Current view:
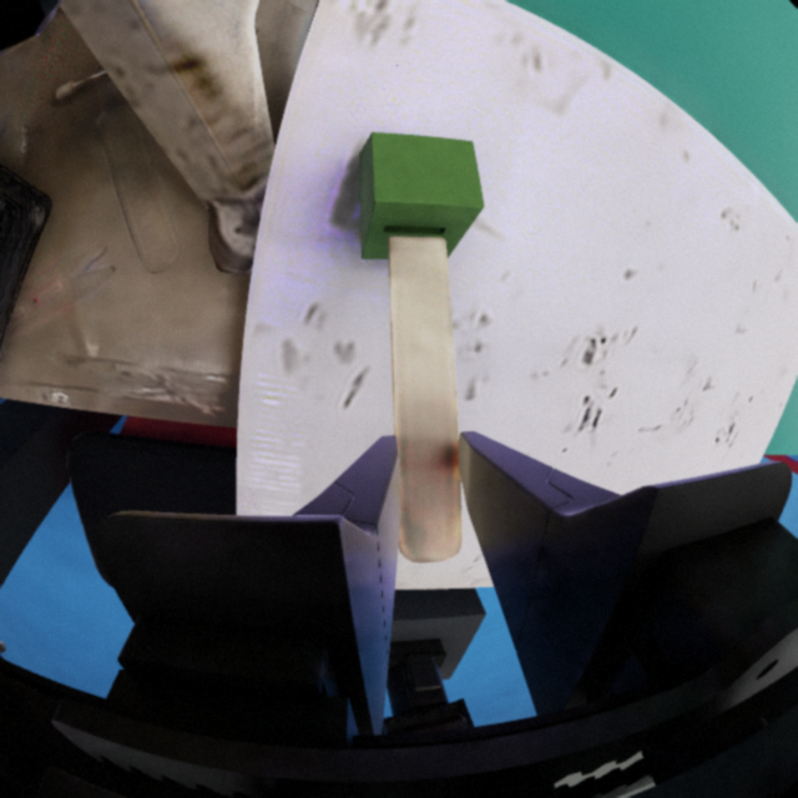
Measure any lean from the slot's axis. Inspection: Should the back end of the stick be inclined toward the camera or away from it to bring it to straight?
The back end should be inclined 3° away from the camera.
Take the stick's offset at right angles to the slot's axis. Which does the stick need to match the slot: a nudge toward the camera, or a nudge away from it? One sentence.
It needs a nudge away from the camera.
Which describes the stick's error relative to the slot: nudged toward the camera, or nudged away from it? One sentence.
It's nudged toward the camera.
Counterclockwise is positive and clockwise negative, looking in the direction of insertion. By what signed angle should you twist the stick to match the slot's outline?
-5°
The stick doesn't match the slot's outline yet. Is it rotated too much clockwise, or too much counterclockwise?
It's rotated too much counterclockwise.
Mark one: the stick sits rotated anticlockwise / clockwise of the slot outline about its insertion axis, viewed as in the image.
anticlockwise
